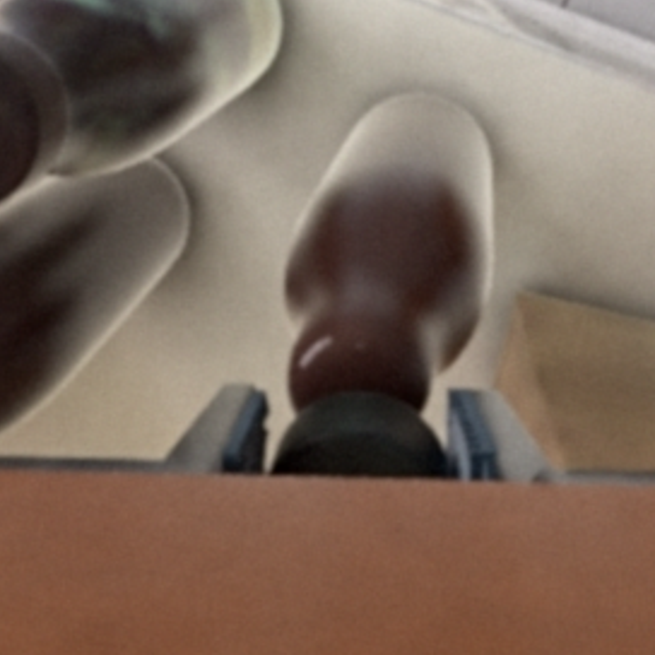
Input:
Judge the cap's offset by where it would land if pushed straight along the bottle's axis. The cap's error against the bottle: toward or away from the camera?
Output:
Away

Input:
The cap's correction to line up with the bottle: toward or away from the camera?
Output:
Toward

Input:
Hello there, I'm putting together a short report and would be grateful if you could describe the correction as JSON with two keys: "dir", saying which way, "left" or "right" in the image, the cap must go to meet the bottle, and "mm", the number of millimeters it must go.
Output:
{"dir": "left", "mm": 4}

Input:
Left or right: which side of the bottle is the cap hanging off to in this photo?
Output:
right

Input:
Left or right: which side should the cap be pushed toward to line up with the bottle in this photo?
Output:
left
